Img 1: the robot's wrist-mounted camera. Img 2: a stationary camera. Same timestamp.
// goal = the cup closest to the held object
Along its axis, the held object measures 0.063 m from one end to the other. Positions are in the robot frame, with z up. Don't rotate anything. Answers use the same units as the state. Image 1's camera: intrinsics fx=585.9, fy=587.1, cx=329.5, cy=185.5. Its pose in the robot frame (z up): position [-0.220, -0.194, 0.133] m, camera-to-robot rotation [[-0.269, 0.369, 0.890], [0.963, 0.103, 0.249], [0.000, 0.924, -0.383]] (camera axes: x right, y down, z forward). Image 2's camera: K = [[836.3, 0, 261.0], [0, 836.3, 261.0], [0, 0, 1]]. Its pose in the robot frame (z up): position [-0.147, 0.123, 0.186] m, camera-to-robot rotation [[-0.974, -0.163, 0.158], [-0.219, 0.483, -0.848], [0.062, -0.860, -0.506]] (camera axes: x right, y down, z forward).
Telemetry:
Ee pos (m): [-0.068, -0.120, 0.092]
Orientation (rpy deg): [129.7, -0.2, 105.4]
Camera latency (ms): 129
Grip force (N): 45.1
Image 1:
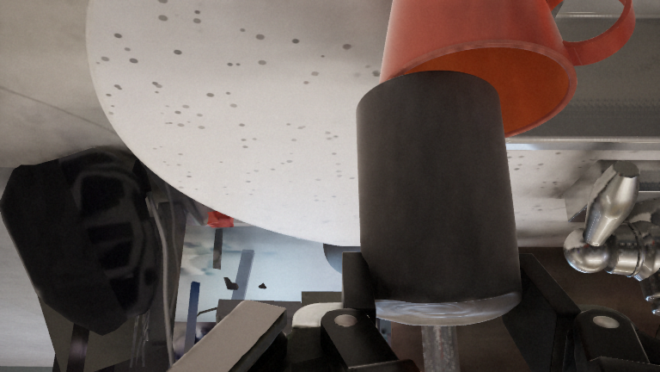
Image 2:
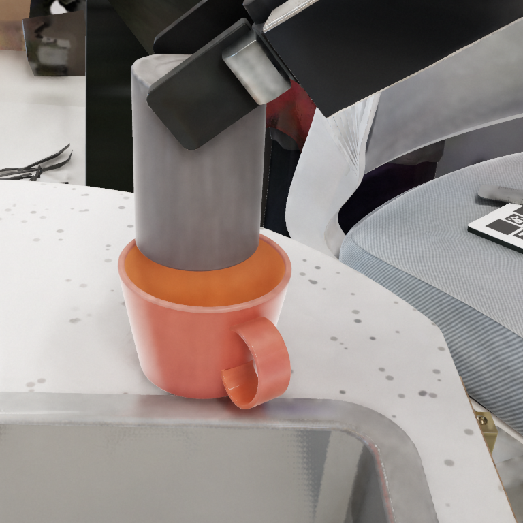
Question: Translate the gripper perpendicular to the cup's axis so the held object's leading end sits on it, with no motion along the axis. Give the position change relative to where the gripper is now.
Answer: [-0.007, 0.013, 0.000]

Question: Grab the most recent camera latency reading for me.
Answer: 129 ms

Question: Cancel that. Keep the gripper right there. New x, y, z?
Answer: [-0.068, -0.120, 0.092]
